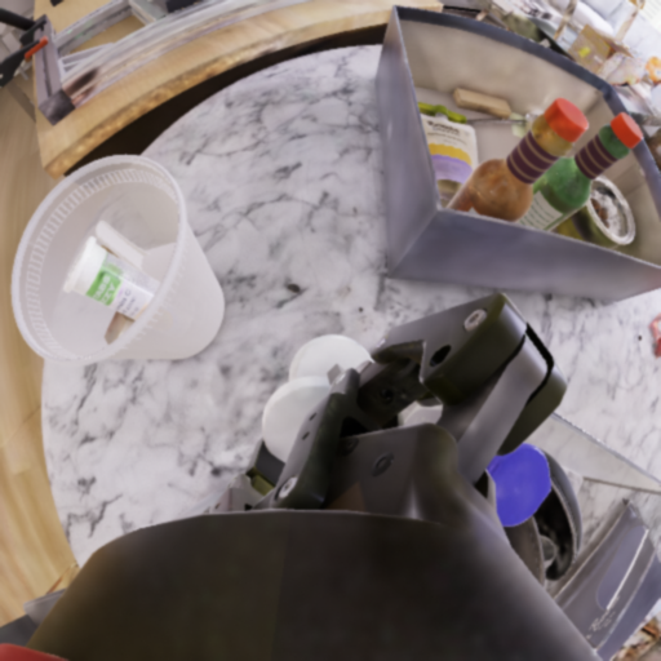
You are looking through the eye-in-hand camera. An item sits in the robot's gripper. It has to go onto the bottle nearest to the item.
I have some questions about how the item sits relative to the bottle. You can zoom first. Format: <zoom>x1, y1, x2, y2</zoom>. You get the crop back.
<zoom>160, 270, 420, 530</zoom>
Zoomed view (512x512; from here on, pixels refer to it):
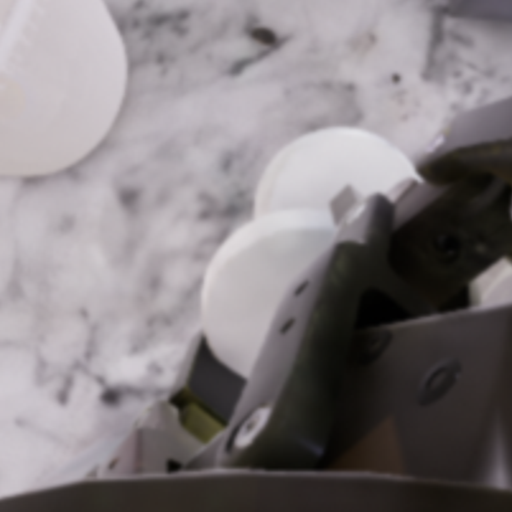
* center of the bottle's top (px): (348, 211)
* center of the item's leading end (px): (298, 295)
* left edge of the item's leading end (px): (202, 300)
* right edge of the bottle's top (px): (425, 210)
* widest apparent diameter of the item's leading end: 189 px
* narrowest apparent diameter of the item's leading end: 162 px
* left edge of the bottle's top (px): (269, 210)
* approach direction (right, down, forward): [-0.06, 0.17, 0.98]
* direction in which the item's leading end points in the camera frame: [-0.19, -0.24, 0.95]
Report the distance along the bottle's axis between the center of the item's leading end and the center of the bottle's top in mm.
Can't tell exactly from nearly end-on: probably 3 to 21 mm. A side view would settle it.
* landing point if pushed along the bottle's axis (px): (298, 291)
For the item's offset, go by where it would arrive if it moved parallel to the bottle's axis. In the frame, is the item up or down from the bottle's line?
It's down from the line in the frame.
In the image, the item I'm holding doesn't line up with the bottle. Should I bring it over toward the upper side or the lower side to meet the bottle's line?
upper
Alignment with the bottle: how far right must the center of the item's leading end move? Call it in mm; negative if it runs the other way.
13.1
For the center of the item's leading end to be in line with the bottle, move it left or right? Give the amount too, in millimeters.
right, 13.1 mm
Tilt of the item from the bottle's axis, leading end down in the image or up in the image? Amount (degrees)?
Unclear from this view: probably between 48° up and 8° up. I'd look again from closer, or from another side.
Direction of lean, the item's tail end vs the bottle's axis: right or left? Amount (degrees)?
Unclear from this view: probably between 2° left and 38° right. I'd look again from closer, or from another side.
